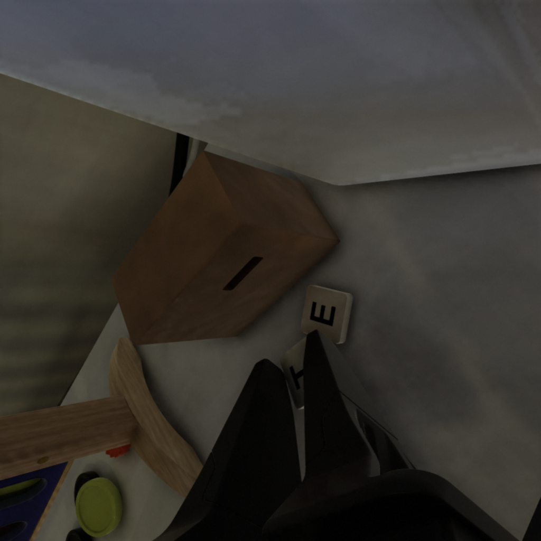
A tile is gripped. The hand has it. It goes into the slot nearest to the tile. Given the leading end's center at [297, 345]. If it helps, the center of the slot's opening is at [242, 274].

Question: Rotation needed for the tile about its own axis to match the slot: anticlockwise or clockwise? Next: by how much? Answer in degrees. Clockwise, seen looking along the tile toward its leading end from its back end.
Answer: clockwise, 9°
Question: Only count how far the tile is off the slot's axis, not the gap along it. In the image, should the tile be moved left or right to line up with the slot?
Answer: Left
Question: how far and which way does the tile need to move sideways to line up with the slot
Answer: 6.0 mm left
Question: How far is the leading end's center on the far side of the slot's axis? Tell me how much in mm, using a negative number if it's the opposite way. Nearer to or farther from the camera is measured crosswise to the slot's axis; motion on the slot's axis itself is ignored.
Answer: 6.1
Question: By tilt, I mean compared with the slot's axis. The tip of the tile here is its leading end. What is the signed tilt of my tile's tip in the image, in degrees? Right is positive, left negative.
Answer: 7°
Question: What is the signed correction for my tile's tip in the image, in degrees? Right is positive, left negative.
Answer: -7°
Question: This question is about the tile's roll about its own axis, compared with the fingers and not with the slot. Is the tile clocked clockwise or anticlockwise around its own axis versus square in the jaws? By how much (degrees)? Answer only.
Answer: anticlockwise, 18°
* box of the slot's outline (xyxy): [221, 256, 264, 290]
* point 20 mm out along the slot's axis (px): [265, 321]
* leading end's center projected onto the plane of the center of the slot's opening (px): [260, 273]
